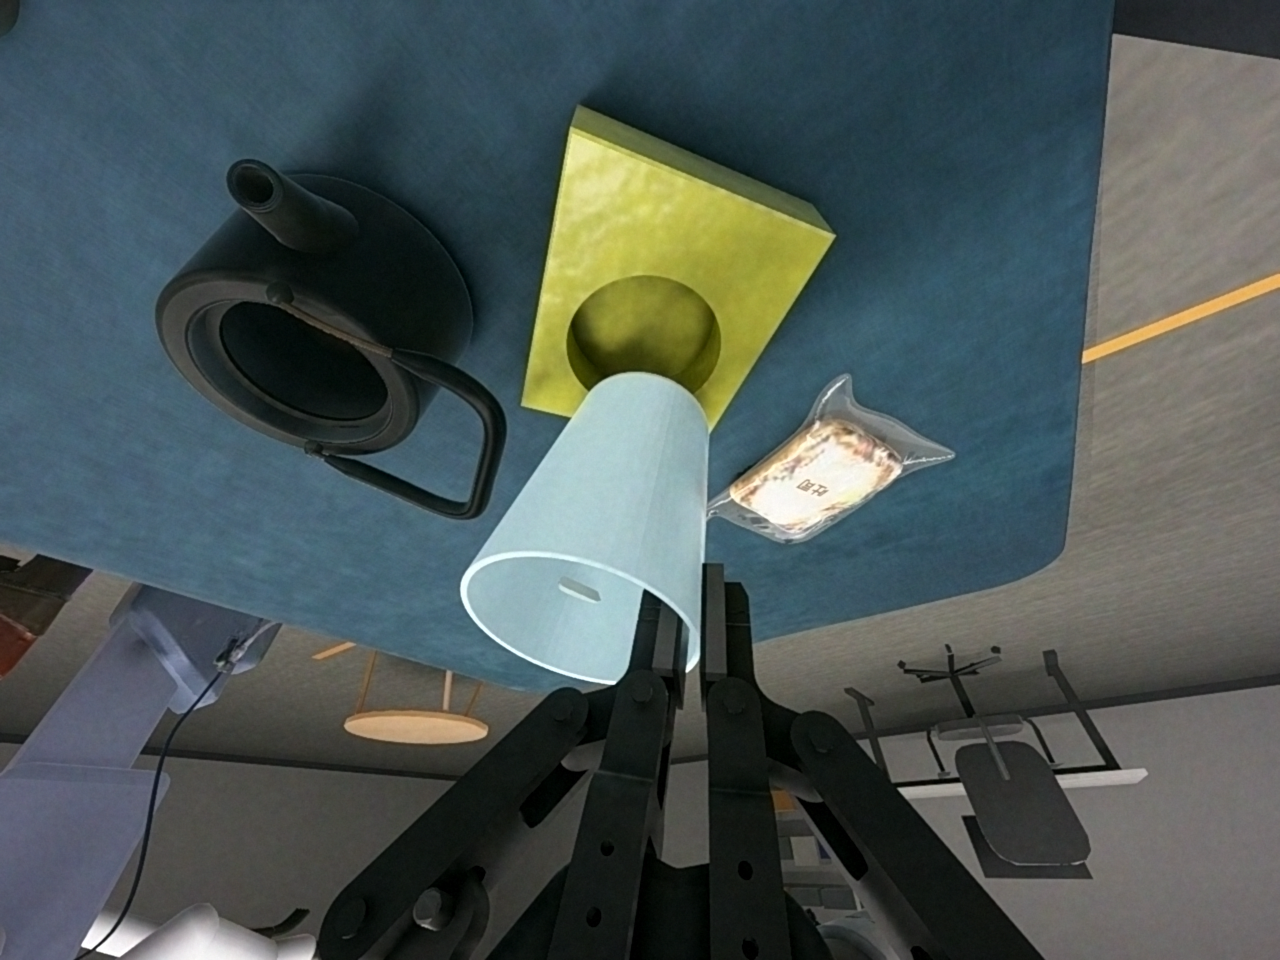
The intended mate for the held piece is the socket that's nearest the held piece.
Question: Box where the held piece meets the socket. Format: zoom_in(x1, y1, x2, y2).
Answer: zoom_in(370, 0, 1020, 650)
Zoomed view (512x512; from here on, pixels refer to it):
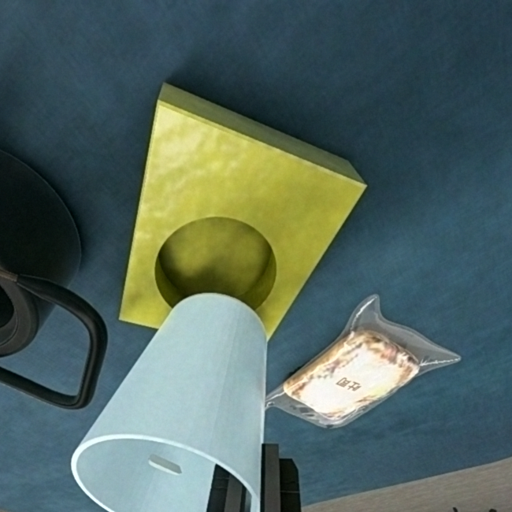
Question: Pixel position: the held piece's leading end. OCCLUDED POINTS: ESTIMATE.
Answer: (215, 338)
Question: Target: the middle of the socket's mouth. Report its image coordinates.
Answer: (215, 277)
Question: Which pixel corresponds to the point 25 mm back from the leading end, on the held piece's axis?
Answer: (206, 365)
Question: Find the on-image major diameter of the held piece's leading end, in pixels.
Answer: 103
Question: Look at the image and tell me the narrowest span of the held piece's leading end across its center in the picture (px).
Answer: 82
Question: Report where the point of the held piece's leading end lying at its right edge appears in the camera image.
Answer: (267, 343)
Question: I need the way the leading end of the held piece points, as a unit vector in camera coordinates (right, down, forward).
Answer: [0.20, -0.67, 0.71]
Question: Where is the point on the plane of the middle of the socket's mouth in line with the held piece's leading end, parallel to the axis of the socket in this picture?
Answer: (215, 326)
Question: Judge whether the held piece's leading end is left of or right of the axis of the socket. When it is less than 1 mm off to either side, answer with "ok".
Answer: Left
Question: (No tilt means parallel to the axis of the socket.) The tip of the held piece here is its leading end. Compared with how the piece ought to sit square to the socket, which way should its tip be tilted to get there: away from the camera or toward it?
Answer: Toward it
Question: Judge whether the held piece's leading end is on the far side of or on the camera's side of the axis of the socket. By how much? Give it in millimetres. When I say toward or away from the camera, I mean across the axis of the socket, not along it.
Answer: 35.6 mm to the far side
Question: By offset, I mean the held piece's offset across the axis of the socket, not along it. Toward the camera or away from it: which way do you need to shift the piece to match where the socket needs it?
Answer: Toward
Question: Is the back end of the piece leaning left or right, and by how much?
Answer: Left, 13°
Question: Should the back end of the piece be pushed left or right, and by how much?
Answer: Right, 13°
